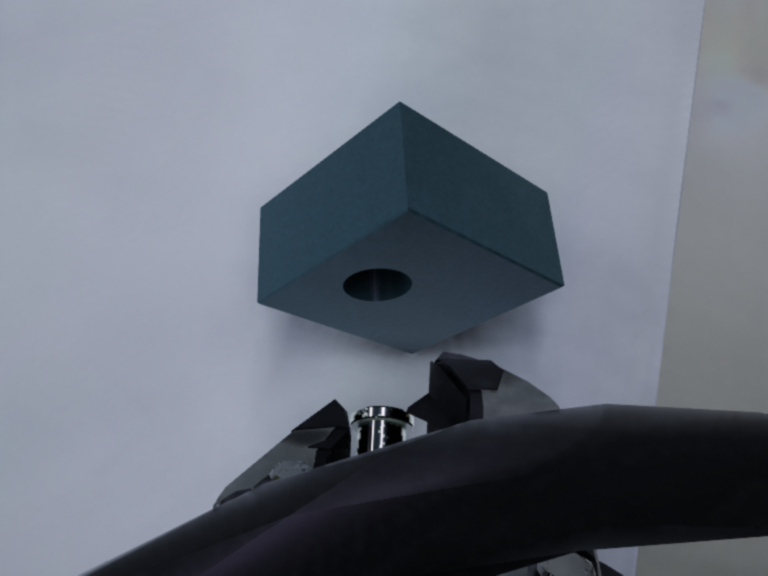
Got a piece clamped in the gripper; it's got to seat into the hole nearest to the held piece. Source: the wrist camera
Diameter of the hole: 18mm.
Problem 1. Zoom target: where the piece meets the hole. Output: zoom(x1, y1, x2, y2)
zoom(290, 250, 580, 540)
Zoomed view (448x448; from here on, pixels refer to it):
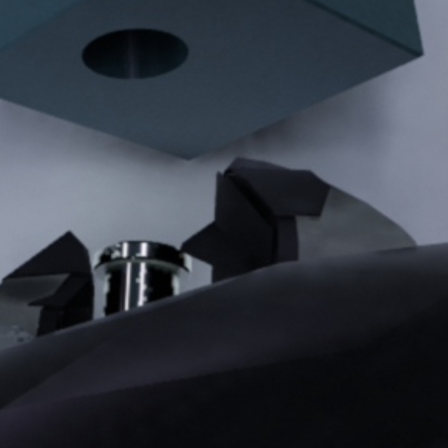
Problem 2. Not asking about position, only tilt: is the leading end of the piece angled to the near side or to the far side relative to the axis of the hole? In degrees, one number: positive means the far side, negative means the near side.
1
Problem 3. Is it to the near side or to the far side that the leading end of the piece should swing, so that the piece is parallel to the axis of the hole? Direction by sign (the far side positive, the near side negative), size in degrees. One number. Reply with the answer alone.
-1
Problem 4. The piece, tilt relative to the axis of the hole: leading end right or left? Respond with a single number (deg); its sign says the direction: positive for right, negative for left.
5
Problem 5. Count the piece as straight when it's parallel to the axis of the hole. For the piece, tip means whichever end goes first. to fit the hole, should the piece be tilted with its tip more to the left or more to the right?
left
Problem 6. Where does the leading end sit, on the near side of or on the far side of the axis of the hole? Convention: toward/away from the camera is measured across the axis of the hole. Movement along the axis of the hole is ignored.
far side
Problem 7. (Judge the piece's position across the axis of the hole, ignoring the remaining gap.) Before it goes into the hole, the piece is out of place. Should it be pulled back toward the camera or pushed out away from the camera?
Pulled back
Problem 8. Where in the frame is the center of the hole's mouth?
x=135, y=54
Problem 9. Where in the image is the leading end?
x=142, y=257
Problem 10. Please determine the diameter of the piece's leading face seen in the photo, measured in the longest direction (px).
98 px
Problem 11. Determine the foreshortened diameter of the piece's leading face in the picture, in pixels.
33 px
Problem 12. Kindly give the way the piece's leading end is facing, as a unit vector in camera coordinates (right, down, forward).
[0.04, -0.87, 0.49]
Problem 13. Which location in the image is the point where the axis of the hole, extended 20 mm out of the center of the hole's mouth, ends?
x=140, y=164
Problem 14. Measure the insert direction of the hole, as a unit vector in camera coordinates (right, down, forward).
[-0.05, -0.88, 0.47]
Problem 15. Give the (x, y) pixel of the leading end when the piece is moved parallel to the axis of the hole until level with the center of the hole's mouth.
x=133, y=75
